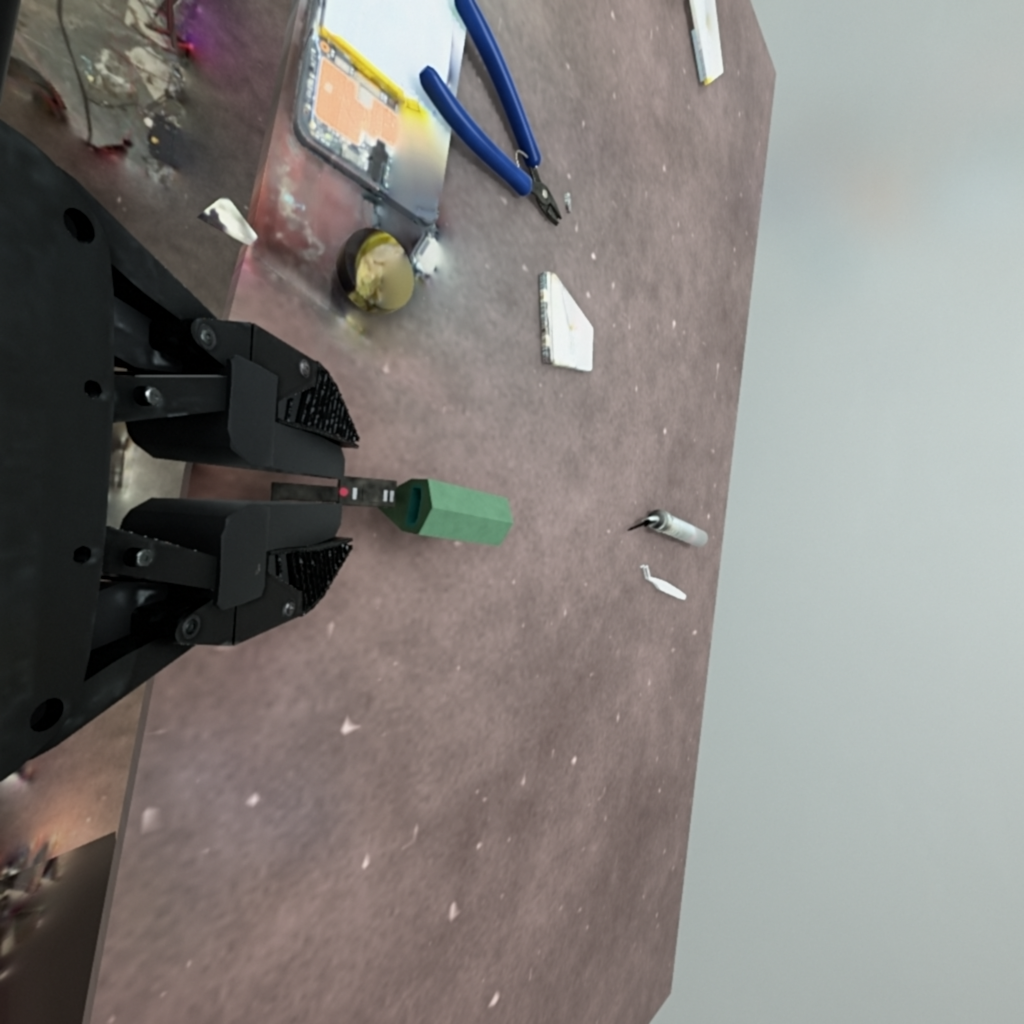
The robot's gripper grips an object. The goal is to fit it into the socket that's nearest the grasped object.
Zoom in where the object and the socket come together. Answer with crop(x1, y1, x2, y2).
crop(270, 410, 450, 590)
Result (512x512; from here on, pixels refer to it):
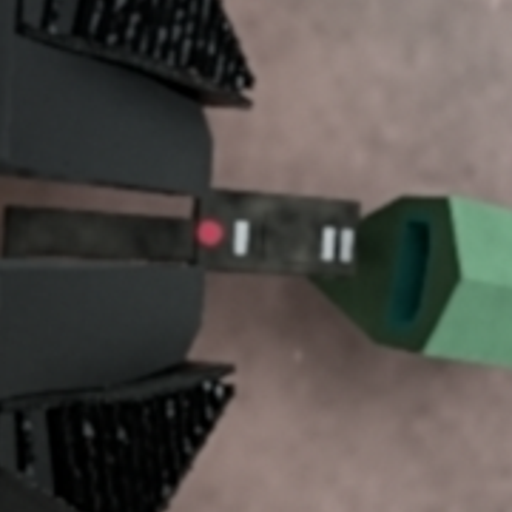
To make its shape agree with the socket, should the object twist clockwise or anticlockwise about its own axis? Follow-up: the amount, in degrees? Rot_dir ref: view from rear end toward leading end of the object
Anticlockwise, 2.0 degrees
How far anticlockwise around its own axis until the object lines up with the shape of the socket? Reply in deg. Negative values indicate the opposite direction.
2.0
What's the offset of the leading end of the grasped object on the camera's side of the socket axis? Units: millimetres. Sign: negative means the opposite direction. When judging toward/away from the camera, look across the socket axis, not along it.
-11.5
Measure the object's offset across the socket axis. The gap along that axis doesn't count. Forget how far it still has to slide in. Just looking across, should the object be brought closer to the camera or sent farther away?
closer
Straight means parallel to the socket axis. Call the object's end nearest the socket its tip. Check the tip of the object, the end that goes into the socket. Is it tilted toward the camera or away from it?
Toward the camera
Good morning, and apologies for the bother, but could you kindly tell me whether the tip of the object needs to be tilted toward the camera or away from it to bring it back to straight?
Away
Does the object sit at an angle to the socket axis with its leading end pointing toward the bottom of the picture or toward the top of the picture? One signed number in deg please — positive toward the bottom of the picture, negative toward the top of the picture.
-7.3
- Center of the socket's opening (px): (411, 271)
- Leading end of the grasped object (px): (355, 239)
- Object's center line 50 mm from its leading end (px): (19, 215)
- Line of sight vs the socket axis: 58.1 degrees
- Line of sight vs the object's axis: 69.7 degrees
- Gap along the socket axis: 4.7 mm
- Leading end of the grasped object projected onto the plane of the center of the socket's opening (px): (379, 244)
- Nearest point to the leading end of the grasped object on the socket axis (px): (386, 267)
